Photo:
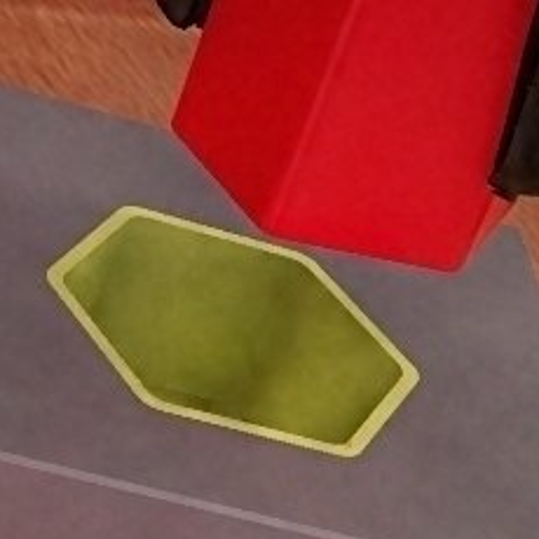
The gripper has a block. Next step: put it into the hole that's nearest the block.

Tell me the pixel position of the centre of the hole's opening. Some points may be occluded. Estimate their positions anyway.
[231, 326]
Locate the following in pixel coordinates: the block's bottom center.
[340, 165]
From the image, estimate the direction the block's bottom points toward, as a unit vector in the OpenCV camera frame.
[-0.30, 0.77, 0.56]
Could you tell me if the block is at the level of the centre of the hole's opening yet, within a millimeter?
No
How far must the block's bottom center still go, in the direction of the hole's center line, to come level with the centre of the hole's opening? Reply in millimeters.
24 mm
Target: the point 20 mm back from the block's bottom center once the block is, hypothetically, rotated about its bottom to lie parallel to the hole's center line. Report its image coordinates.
[408, 22]
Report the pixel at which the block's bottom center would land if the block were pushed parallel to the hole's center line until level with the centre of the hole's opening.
[263, 328]
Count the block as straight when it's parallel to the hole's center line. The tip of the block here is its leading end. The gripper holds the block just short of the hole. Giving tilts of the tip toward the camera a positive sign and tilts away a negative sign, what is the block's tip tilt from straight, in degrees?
-2°
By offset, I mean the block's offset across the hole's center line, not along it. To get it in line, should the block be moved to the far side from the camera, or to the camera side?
To the camera side, 3 mm.
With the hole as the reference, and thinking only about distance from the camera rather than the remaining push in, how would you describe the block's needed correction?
Closer to the camera
